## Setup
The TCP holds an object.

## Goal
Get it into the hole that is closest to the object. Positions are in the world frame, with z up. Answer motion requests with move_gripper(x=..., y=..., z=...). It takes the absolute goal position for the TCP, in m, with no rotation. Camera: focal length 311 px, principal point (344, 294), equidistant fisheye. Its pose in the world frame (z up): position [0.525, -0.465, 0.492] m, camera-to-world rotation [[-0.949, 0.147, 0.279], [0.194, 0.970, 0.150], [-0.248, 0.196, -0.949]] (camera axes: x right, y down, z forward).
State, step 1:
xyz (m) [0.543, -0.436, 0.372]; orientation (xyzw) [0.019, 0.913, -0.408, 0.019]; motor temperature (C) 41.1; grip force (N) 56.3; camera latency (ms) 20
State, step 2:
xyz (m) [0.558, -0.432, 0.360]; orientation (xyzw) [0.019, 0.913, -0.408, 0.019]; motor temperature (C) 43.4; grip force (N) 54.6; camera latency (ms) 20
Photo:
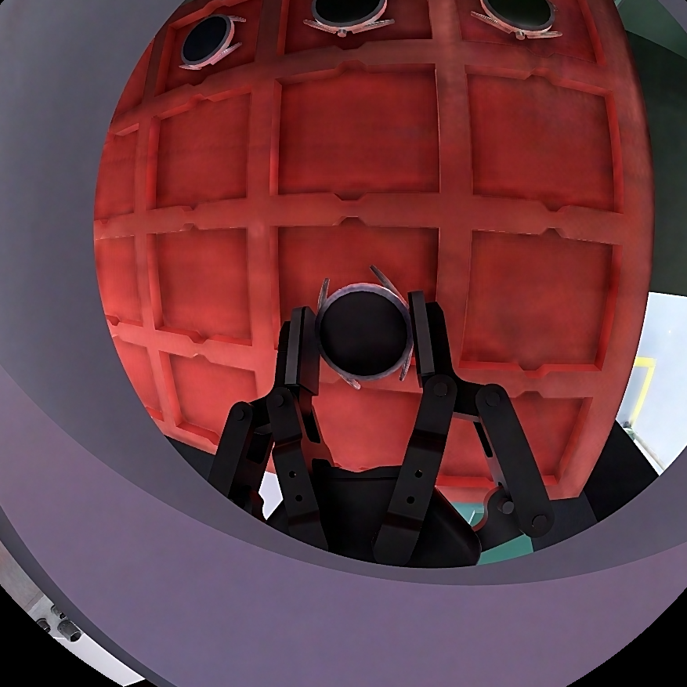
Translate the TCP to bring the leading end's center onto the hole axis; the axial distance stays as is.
move_gripper(x=0.567, y=-0.448, z=0.360)
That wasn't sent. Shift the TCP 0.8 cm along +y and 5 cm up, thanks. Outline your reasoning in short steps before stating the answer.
Now at [0.558, -0.432, 0.360]
Move by [0.000, 0.008, 0.050]
x: 0.558 + 0.000 = 0.558
y: -0.432 + 0.008 = -0.424
z: 0.360 + 0.050 = 0.410
Answer: move_gripper(x=0.558, y=-0.424, z=0.410)
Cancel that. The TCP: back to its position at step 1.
move_gripper(x=0.543, y=-0.436, z=0.372)
